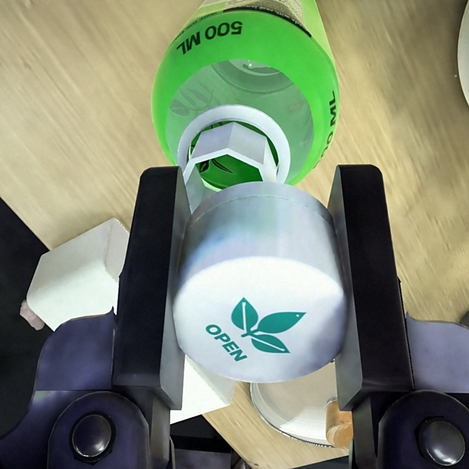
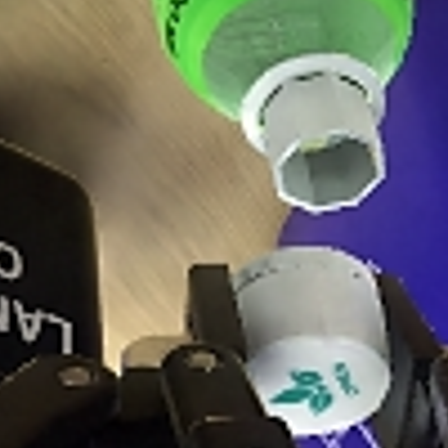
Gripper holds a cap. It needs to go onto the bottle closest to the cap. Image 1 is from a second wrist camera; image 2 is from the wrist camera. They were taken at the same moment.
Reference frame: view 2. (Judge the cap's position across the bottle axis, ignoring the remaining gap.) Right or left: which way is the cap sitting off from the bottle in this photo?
left

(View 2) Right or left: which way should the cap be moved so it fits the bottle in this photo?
right

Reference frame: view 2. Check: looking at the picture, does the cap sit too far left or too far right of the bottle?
Too far left

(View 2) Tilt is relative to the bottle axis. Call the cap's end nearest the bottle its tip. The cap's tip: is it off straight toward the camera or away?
Away, by 5.2°.

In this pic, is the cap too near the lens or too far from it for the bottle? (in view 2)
Too far

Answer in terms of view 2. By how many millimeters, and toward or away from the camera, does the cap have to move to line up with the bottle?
1.5 mm toward the camera.
